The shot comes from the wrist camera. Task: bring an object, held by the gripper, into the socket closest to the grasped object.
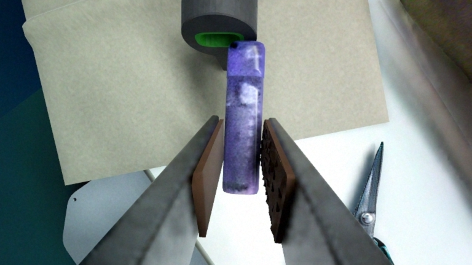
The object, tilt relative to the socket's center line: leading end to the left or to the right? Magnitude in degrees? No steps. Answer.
right, 1°
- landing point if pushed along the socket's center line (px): [246, 43]
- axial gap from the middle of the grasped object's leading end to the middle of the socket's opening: 1 mm
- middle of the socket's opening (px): [219, 40]
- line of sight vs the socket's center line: 62°
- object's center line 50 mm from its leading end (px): [242, 133]
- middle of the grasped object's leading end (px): [246, 44]

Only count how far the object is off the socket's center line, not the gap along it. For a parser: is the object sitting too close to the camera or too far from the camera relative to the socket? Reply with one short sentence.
It is too far from the camera.

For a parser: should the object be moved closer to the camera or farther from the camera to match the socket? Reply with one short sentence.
It should be moved closer to the camera.
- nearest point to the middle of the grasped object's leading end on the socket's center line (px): [219, 42]
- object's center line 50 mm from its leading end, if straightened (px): [244, 133]
